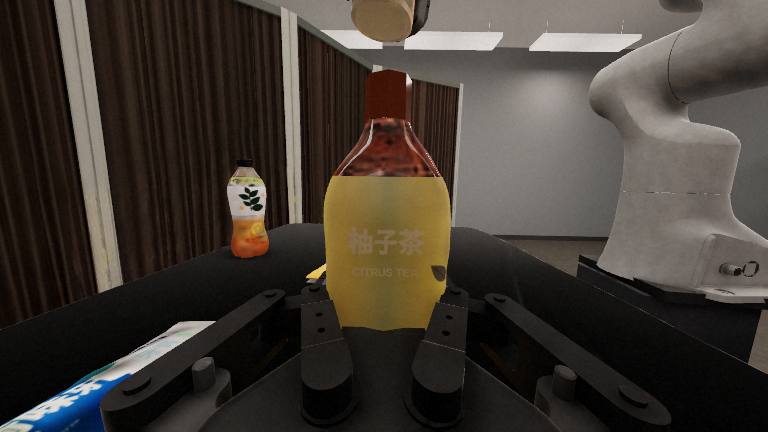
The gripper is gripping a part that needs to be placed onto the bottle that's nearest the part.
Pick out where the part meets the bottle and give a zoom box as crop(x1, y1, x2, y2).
crop(330, 0, 460, 130)
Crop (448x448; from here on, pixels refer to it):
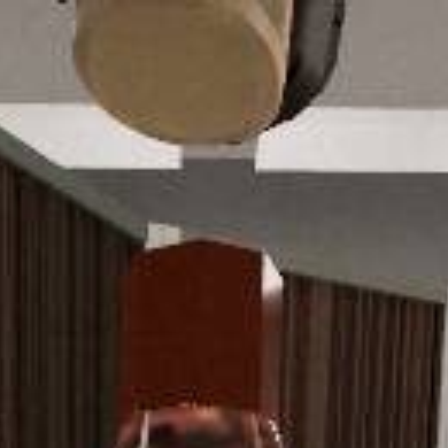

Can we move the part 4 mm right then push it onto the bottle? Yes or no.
No. Tilt the part's rear end 7° left, pivoting on its leading end. Then make that move, and push it straight on.
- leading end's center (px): [178, 85]
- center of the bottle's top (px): [201, 279]
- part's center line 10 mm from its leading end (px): [187, 10]
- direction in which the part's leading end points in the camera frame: [-0.13, 0.98, 0.12]
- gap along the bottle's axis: 27 mm
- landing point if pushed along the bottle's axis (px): [175, 280]
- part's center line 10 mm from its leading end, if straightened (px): [179, 9]
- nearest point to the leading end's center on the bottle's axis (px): [205, 83]
